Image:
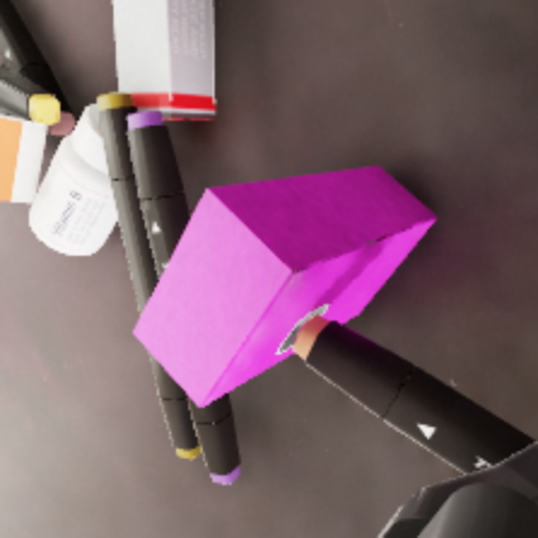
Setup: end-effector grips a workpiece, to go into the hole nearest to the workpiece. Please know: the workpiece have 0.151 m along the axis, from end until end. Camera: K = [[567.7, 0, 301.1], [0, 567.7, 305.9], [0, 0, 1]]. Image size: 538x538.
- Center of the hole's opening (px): (302, 329)
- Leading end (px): (303, 331)
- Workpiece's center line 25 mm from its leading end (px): (382, 381)
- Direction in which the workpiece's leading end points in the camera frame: [-0.82, -0.52, 0.23]
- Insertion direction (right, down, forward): [-0.69, -0.68, 0.23]
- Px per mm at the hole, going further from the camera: 0.7
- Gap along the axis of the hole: 1.8 mm
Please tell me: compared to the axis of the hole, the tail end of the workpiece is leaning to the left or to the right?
Right
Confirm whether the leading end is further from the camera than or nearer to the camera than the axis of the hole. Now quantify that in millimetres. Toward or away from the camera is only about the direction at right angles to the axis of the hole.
Hard to tell from this view: somewhere between 11.0 mm nearer and 4.0 mm further. A closer look or another angle would help.
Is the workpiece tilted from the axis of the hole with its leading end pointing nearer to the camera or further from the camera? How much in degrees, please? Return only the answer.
0°
